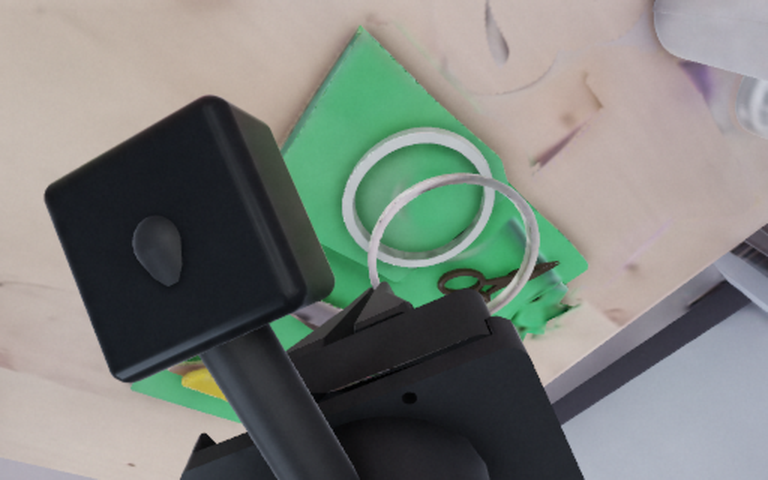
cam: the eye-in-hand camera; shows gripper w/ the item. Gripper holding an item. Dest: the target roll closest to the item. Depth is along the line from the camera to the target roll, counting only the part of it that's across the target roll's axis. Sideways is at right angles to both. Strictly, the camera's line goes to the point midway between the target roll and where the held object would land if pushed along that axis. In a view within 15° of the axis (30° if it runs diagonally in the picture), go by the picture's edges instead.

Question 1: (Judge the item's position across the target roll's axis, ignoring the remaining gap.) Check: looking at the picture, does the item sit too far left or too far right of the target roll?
Too far right
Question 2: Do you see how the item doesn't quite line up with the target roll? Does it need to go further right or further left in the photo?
It needs to go further left.
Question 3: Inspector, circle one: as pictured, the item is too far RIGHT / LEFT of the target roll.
Right
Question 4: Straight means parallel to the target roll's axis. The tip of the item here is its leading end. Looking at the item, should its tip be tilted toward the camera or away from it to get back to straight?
toward
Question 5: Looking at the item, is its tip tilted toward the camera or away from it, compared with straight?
away
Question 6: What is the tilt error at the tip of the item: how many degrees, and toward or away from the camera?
9.6° away from the camera
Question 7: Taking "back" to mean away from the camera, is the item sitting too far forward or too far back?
too far back
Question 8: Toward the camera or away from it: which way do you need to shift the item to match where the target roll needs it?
Toward
